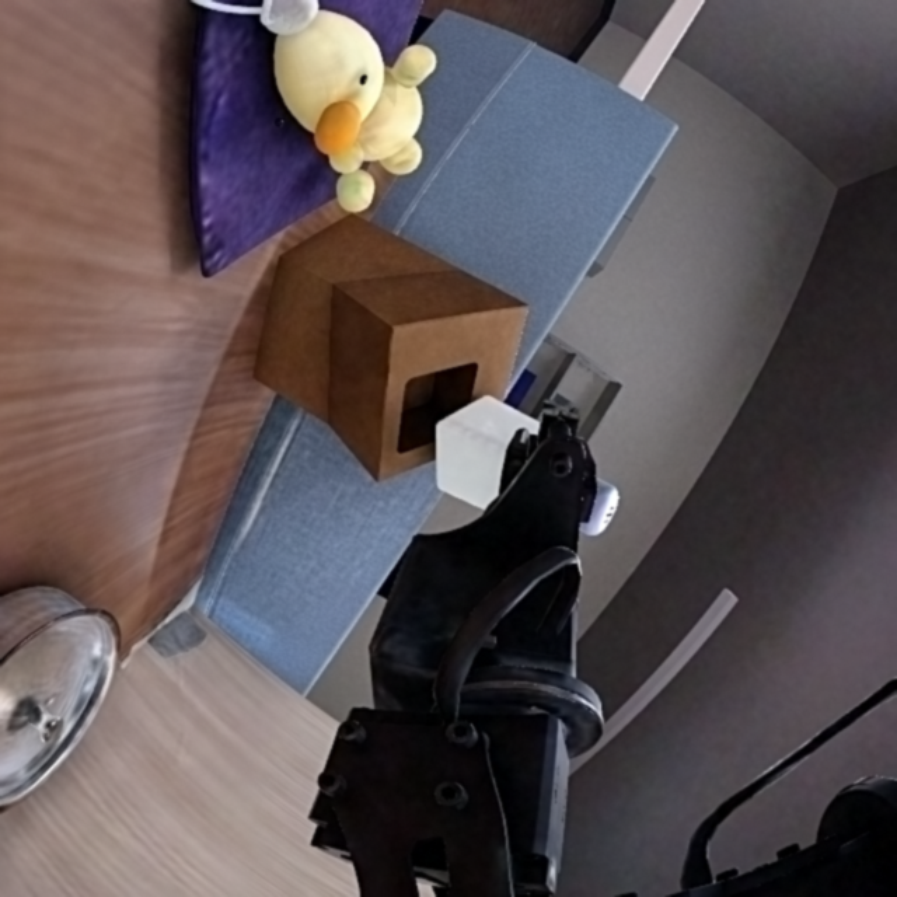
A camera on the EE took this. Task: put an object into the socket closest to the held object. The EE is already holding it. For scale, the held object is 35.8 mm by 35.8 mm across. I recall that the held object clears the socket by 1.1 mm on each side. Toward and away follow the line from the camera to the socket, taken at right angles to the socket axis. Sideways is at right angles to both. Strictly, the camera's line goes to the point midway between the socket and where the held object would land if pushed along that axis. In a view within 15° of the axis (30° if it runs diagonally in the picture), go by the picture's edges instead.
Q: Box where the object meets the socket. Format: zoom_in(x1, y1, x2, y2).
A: zoom_in(340, 320, 670, 650)
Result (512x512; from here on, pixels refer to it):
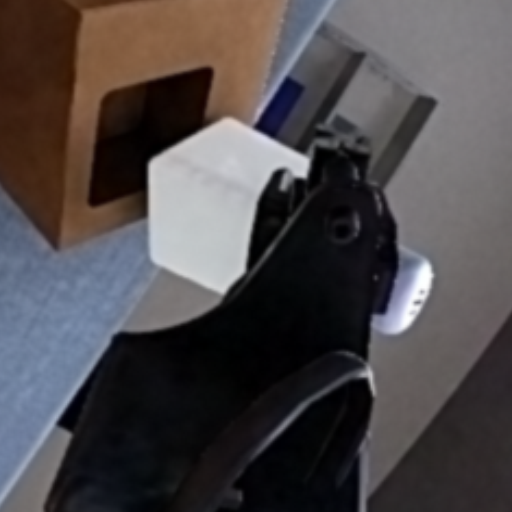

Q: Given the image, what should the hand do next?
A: Swing the object's tail end 13° toward the bottom of the picture, pivoting on its leading end. Turn it 4° clockwise, as seen from its tail end. Shift the object 3.9 mm toward the top of the picture and 20.4 mm toward the viewer. Then guide it straight in.

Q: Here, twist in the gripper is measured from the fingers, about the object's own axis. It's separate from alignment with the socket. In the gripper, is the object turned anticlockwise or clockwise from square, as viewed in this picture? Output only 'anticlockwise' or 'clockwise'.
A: anticlockwise

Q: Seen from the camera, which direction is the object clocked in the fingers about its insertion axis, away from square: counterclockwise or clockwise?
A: counterclockwise

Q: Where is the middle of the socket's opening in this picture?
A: (151, 137)

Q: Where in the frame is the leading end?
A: (186, 186)

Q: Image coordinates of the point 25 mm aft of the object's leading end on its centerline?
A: (255, 220)

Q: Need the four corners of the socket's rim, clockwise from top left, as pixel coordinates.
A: (101, 92), (216, 63), (191, 172), (86, 210)

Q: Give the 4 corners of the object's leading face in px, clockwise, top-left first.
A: (143, 158), (226, 113), (221, 209), (146, 260)

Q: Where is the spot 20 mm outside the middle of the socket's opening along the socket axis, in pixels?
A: (198, 177)

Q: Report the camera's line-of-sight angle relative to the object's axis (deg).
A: 57

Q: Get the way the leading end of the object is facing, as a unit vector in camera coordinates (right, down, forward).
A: [-0.74, -0.38, 0.56]

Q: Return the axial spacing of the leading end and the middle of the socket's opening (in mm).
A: 6.2

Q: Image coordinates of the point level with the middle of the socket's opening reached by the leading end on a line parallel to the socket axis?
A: (173, 174)

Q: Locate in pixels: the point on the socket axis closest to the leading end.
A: (165, 149)

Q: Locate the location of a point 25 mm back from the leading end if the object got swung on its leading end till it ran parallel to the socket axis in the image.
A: (244, 237)
